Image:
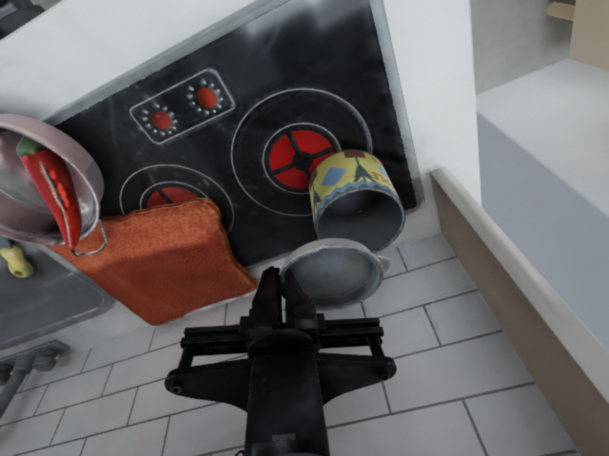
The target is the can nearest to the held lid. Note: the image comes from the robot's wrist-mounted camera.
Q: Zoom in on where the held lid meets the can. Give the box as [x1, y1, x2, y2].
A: [180, 70, 460, 350]
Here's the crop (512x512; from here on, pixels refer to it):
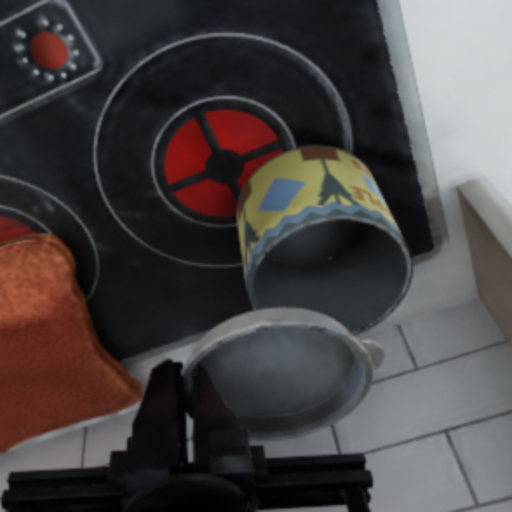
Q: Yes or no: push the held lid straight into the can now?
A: No. Swing the held lid's rear end 3 degrees nearer to the camera, pivoting on its leading end. Move the held lid 26.6 mm to the right and 0.6 mm nearer to the camera. Then guide it straight in.
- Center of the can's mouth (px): (329, 284)
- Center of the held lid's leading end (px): (272, 365)
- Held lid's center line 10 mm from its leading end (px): (276, 389)
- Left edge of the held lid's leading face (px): (191, 382)
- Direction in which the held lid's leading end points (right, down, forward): [-0.07, -0.69, 0.72]
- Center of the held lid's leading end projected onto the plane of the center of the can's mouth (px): (261, 301)
